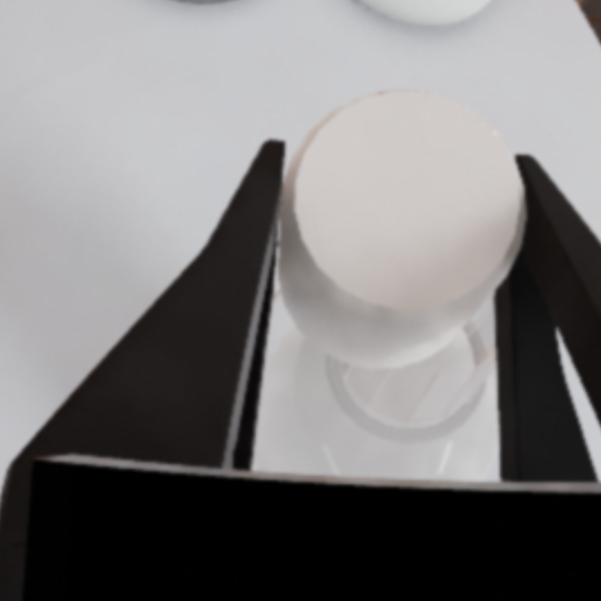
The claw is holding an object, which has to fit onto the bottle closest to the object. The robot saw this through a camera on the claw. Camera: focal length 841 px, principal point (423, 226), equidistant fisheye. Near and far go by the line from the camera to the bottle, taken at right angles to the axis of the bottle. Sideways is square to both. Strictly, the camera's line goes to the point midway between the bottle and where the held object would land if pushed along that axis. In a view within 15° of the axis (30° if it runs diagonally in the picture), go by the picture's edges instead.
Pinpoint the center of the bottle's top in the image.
(441, 301)
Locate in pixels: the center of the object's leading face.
(382, 262)
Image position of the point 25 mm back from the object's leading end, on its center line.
(404, 207)
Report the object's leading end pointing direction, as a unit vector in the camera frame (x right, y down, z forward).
[-0.17, 0.35, 0.92]
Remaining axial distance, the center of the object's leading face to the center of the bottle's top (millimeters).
16 mm
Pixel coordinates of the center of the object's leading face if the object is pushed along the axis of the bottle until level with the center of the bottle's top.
(364, 306)
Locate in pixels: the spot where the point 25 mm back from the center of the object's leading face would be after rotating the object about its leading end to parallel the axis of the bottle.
(418, 174)
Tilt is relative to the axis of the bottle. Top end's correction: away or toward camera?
away
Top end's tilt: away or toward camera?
toward
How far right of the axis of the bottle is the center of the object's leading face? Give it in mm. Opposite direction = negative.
-13
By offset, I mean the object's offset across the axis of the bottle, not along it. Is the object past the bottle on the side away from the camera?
No
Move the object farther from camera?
Yes
